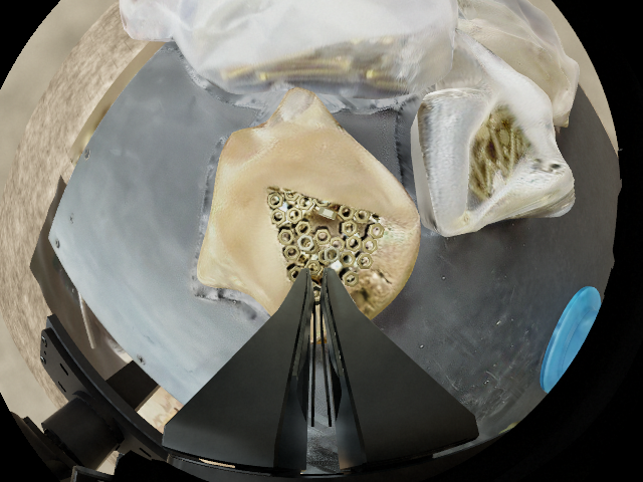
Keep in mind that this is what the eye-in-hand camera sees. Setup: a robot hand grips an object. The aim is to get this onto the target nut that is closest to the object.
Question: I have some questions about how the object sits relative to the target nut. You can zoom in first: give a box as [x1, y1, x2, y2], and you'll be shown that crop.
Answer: [260, 220, 370, 330]
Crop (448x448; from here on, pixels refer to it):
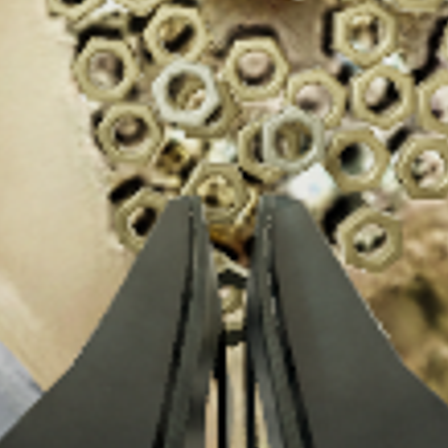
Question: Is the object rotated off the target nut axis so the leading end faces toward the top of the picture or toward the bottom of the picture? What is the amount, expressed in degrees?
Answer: Can't tell exactly from this view: probably between 26° up and 7° down. I'd look again from closer, or from another side.
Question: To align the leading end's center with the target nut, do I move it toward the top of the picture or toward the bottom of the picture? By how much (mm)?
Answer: 8.4 mm up
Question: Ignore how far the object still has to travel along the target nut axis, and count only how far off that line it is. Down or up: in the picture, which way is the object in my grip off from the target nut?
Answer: down
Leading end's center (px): (229, 300)
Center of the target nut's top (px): (216, 195)
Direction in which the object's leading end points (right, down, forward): [-0.02, -0.04, 1.00]
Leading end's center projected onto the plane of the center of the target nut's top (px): (228, 259)
